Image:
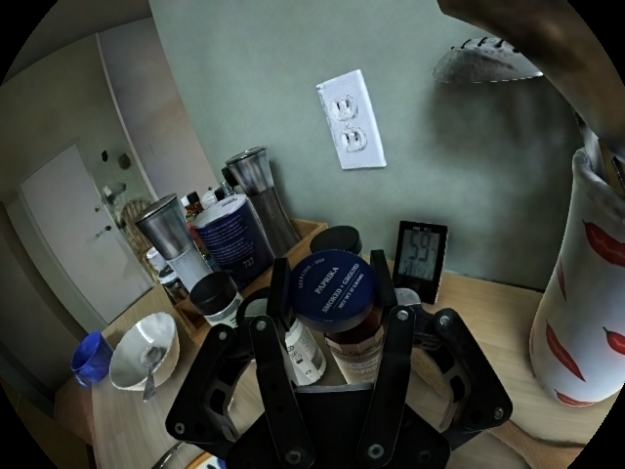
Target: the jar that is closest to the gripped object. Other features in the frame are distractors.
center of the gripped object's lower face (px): (332, 294)
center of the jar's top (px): (352, 316)
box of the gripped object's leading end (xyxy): [290, 262, 374, 333]
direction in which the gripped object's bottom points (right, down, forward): [0.12, 0.74, 0.66]
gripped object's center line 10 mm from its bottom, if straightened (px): (327, 282)
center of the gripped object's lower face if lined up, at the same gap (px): (343, 291)
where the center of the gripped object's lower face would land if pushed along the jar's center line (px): (341, 319)
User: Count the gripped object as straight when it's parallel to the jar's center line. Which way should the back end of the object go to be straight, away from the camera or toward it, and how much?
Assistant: Away from the camera, 14 degrees.
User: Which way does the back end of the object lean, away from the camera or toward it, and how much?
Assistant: Toward the camera, 14 degrees.
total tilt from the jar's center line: 16 deg
